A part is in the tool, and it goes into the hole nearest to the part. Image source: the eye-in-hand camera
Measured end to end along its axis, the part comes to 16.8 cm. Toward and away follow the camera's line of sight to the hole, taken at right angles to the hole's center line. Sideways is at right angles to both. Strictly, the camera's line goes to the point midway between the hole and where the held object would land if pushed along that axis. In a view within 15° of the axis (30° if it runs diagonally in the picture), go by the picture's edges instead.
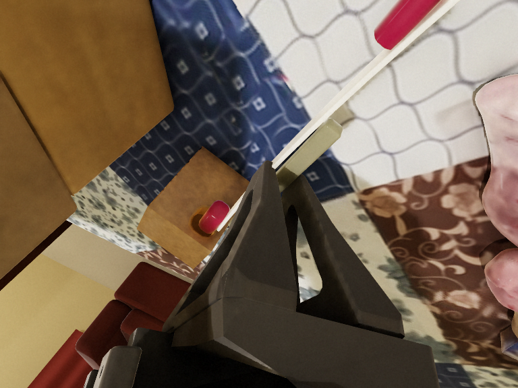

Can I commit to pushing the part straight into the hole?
Not yet. Move the part 2.1 mm left. Then guide it straight in.
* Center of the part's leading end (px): [208, 223]
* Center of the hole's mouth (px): [205, 221]
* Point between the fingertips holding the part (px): [278, 175]
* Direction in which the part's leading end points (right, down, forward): [-0.47, 0.46, 0.75]
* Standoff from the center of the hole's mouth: 0.5 mm
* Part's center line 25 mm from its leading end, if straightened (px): [223, 206]
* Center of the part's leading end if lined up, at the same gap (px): [205, 221]
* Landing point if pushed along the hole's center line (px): [207, 224]
